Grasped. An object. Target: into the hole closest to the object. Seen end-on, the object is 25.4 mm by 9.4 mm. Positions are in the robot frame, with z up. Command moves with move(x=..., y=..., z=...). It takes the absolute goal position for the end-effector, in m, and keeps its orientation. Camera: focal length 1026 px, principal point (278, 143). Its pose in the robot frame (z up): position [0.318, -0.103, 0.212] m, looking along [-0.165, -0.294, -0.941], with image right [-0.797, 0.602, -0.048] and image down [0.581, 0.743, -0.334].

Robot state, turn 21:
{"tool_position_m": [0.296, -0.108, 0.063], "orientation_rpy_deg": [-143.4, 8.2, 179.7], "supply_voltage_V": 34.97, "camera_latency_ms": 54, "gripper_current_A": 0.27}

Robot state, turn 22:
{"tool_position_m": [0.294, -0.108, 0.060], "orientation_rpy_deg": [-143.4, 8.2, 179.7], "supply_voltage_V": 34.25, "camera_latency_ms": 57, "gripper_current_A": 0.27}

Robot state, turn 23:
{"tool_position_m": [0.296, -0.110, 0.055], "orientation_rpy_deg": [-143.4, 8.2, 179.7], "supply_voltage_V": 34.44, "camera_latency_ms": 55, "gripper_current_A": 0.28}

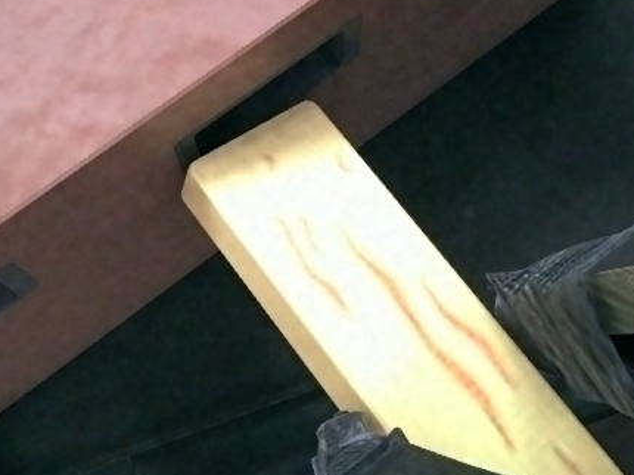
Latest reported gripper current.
0.28 A

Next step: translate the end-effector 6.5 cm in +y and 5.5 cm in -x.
move(x=0.241, y=-0.045, z=0.055)

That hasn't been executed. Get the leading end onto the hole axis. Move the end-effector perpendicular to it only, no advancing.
move(x=0.288, y=-0.110, z=0.057)

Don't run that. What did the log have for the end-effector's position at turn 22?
[0.294, -0.108, 0.060]

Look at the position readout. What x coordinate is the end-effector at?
0.296
